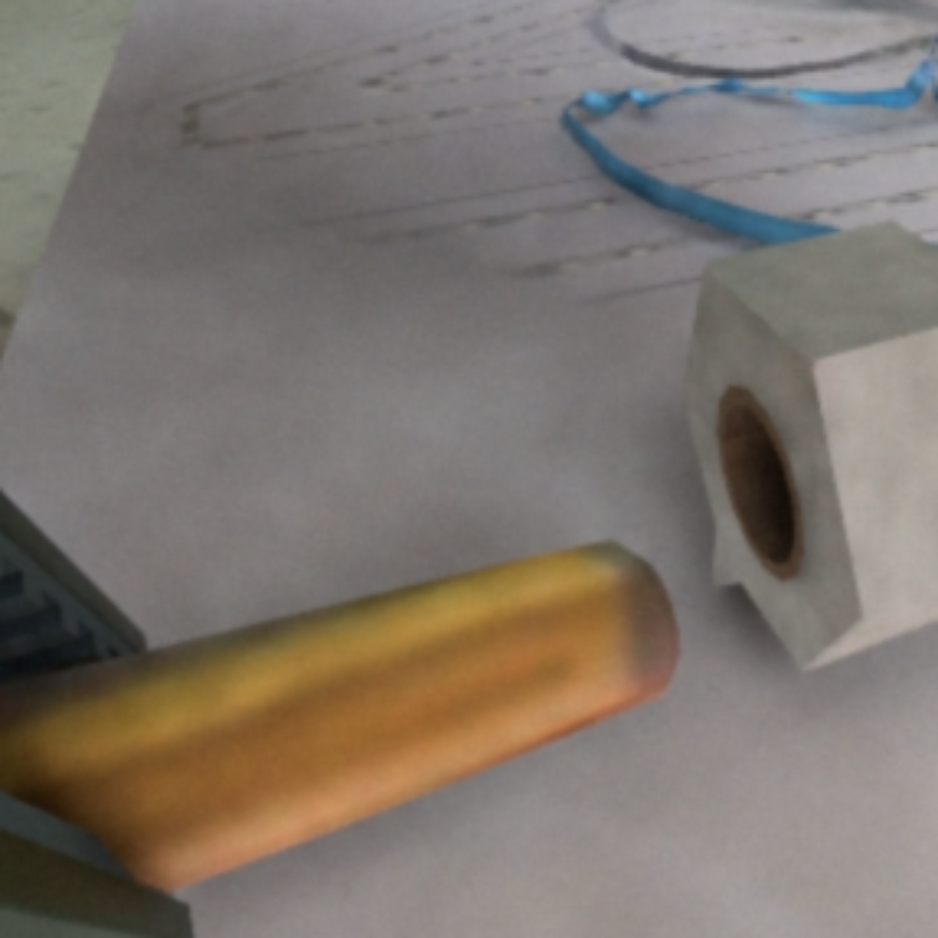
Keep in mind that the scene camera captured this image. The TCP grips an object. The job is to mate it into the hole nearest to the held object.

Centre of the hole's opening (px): (757, 486)
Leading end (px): (660, 614)
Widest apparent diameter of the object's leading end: 136 px
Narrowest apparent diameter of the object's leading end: 37 px
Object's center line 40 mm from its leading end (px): (186, 747)
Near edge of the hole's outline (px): (785, 472)
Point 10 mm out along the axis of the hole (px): (670, 513)
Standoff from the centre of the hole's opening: 15.1 mm
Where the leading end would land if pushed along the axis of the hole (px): (796, 566)
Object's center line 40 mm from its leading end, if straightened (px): (215, 768)
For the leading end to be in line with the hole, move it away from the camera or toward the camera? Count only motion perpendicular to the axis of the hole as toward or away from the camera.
Away
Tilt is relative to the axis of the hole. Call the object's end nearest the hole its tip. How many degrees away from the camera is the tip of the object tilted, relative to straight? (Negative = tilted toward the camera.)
6°
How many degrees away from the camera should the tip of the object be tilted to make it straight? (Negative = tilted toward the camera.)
-6°
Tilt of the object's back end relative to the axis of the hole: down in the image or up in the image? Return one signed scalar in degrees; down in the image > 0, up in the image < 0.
-4
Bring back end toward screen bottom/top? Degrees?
Toward screen bottom, 4°
